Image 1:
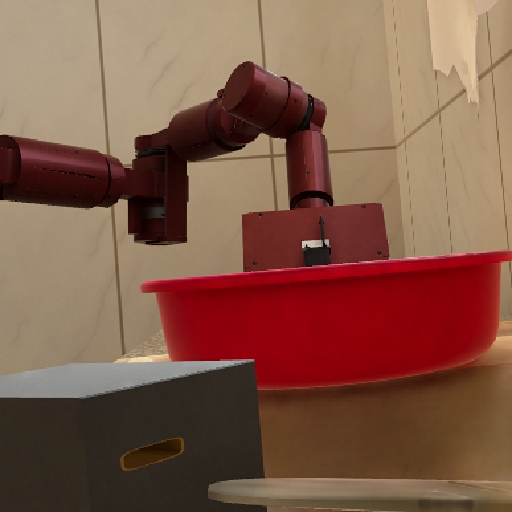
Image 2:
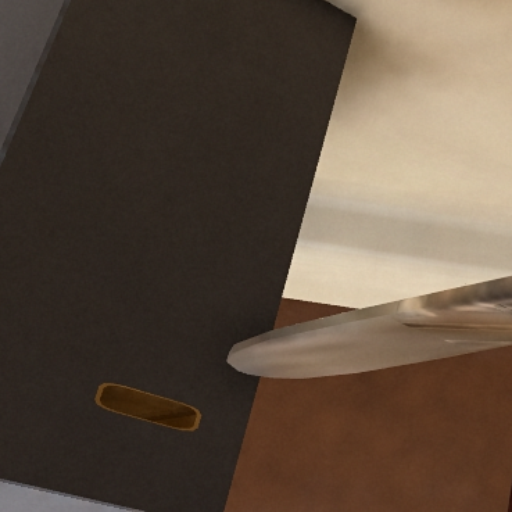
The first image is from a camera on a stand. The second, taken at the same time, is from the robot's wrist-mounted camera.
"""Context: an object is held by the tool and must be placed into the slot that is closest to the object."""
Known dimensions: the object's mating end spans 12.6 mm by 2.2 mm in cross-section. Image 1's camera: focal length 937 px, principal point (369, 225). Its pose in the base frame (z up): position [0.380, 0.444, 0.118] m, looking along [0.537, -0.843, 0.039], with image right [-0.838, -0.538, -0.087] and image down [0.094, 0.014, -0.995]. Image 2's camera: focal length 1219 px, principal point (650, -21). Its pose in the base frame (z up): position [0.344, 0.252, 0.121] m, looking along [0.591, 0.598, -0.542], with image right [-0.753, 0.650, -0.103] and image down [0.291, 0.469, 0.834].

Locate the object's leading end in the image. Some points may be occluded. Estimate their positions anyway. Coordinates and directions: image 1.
(211, 488)
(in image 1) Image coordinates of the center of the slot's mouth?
(153, 453)
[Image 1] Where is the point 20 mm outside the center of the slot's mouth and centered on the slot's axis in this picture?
(242, 458)
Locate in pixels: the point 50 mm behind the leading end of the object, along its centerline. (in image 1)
(504, 498)
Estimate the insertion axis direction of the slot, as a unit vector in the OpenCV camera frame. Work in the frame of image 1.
[-0.84, 0.09, 0.54]
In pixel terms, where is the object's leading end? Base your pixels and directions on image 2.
(244, 366)
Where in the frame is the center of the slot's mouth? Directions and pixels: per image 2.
(149, 407)
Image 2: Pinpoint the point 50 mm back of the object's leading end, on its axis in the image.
(499, 314)
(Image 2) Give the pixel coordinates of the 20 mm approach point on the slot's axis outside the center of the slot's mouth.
(235, 393)
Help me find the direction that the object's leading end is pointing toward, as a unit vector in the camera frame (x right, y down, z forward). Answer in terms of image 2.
[-0.71, 0.30, 0.63]
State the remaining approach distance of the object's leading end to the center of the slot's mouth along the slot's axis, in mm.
15 mm
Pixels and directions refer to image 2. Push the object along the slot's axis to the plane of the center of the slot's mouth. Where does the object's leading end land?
(179, 378)
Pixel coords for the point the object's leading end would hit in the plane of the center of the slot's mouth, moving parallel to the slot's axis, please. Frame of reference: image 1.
(143, 483)
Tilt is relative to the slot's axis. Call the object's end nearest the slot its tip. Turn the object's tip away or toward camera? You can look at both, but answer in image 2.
toward
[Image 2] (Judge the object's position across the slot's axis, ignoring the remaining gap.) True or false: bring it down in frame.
True
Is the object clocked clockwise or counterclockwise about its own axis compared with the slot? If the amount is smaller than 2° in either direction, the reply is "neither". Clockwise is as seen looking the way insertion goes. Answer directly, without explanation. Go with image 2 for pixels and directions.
neither
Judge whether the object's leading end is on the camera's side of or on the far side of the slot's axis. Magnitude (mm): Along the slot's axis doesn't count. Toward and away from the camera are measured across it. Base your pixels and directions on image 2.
far side, 4 mm
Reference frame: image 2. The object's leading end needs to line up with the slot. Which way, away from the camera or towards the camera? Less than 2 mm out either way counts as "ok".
towards
